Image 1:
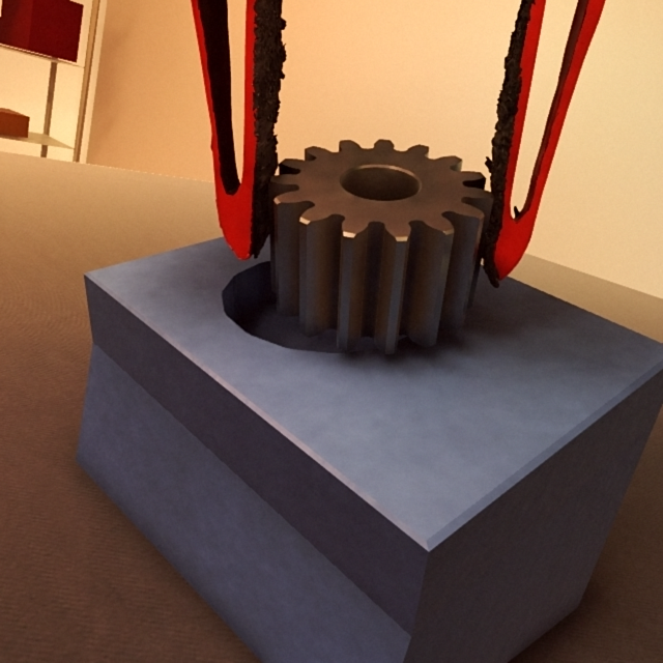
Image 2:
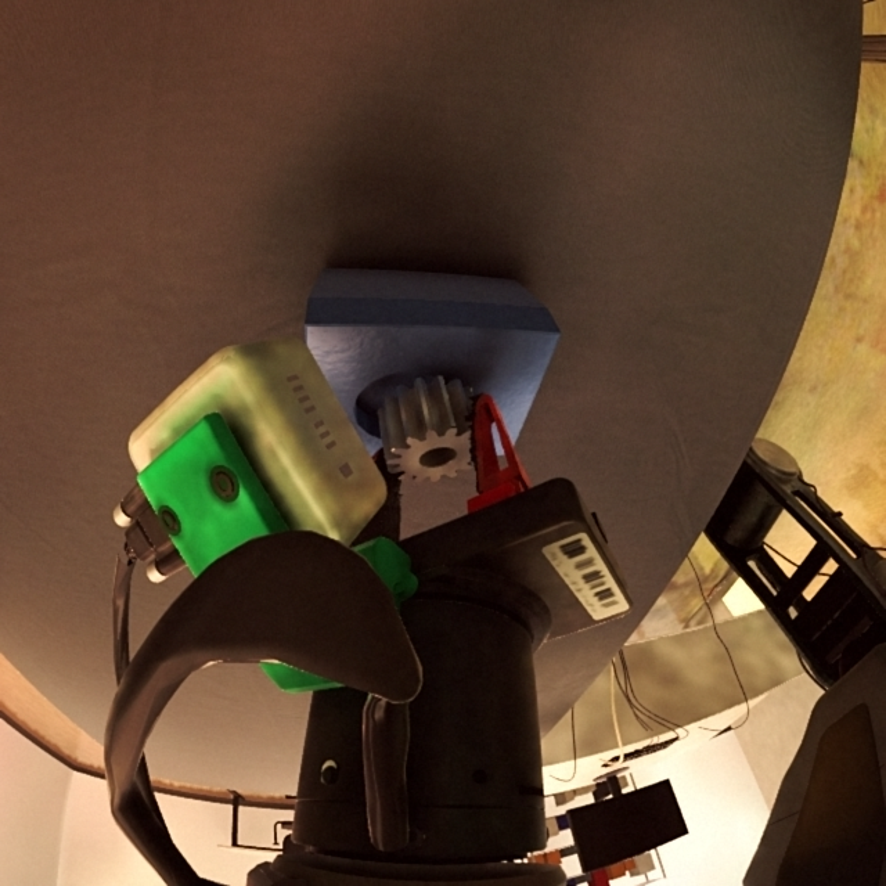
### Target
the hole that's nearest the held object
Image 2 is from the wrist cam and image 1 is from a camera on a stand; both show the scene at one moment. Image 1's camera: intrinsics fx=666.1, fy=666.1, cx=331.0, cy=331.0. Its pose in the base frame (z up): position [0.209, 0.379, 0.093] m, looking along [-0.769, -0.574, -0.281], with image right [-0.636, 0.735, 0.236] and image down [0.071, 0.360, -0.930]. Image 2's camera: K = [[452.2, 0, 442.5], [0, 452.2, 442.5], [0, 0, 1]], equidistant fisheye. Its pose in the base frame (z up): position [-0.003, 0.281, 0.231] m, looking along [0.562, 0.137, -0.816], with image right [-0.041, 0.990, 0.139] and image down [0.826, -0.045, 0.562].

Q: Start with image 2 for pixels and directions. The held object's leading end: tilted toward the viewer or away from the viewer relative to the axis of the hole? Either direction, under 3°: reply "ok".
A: toward
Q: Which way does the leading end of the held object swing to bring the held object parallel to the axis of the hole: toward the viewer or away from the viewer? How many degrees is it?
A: away, 7°
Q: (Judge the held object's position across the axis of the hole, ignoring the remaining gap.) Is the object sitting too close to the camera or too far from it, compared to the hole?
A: Too close
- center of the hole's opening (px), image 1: (323, 298)
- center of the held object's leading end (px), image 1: (371, 291)
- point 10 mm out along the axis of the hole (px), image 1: (326, 256)
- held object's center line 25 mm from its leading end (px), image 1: (380, 183)
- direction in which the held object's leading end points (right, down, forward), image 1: [-0.03, 0.79, 0.62]
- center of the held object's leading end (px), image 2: (426, 407)
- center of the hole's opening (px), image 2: (403, 409)
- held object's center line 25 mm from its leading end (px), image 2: (437, 457)
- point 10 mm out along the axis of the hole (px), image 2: (406, 426)
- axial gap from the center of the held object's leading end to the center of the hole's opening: 4 mm
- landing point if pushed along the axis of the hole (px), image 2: (425, 401)
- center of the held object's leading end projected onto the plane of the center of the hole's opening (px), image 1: (369, 307)
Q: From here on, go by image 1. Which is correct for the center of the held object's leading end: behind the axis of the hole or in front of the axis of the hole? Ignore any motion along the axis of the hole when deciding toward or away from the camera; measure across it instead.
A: in front
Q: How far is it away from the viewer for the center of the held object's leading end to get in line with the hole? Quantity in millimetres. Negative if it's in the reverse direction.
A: 2
